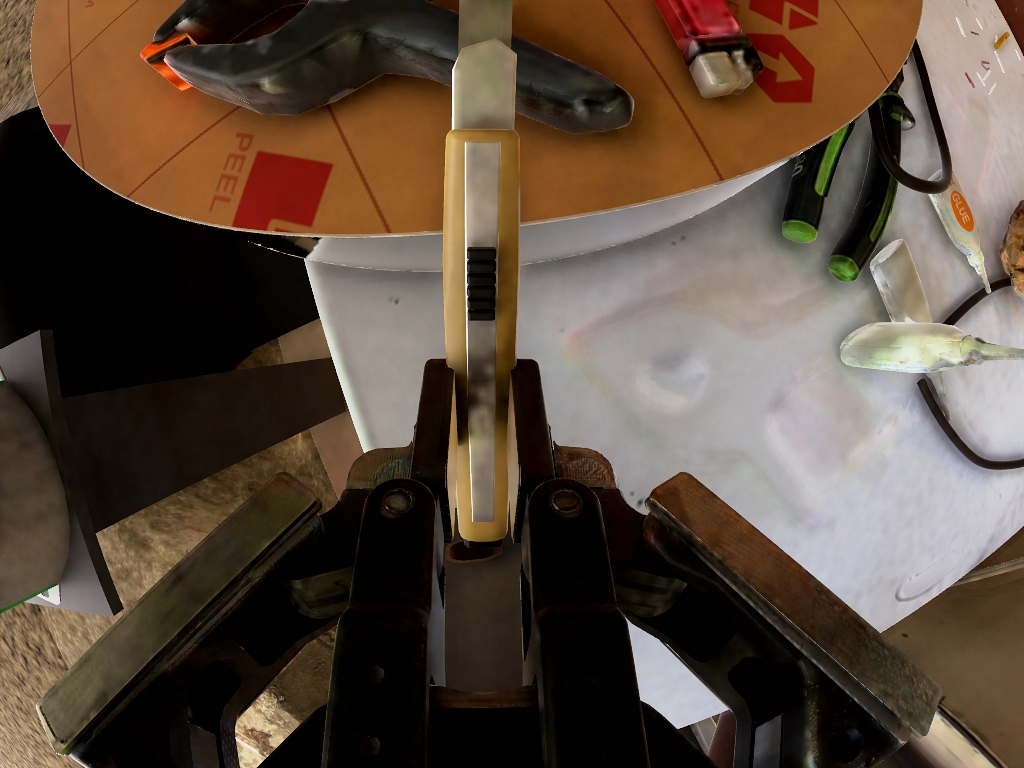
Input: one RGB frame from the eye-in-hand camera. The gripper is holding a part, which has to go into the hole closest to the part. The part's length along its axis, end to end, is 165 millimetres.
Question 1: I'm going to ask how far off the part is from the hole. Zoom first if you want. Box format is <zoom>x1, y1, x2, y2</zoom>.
<zoom>390, 390, 590, 590</zoom>
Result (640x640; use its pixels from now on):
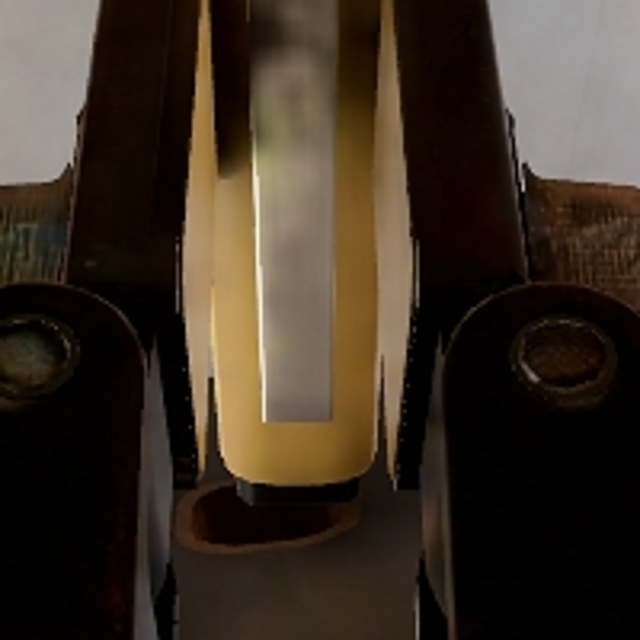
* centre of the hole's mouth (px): (268, 510)
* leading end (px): (299, 483)
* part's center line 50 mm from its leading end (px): (294, 90)
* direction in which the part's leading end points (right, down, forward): [-0.03, 0.82, 0.58]
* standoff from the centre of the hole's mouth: 4 mm
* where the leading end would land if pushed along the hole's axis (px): (305, 511)
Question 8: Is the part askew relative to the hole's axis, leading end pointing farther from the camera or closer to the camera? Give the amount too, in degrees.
farther, 14 degrees
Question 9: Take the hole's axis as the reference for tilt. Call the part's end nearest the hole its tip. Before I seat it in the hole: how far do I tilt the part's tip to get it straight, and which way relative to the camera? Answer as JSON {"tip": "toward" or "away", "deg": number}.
{"tip": "toward", "deg": 14}
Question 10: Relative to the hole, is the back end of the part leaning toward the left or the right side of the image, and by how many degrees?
Toward the right side, 7 degrees
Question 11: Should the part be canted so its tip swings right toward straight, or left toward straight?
Right
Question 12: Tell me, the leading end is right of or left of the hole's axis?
right
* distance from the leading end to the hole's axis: 4 mm
